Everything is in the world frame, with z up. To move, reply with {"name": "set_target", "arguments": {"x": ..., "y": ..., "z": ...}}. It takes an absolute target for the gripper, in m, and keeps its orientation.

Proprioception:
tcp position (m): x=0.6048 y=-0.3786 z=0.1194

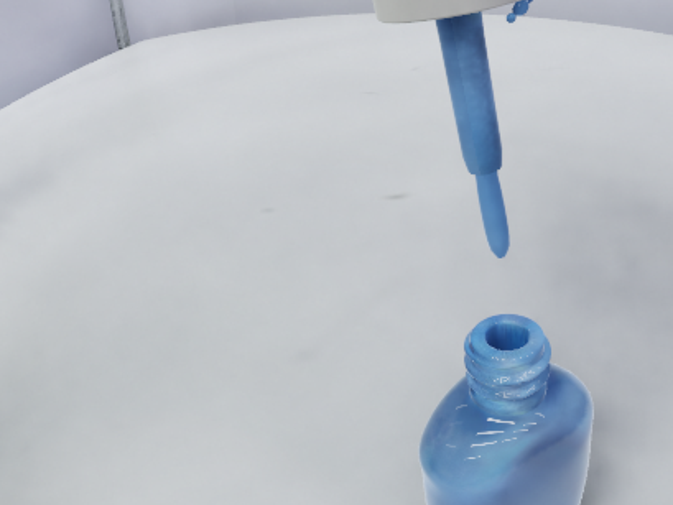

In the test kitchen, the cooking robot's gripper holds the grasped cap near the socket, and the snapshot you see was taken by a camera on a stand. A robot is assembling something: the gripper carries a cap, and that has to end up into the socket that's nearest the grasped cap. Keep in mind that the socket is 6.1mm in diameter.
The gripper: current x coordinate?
0.6048

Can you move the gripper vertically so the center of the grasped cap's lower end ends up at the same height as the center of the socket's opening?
{"name": "set_target", "arguments": {"x": 0.6048, "y": -0.3786, "z": 0.1080}}
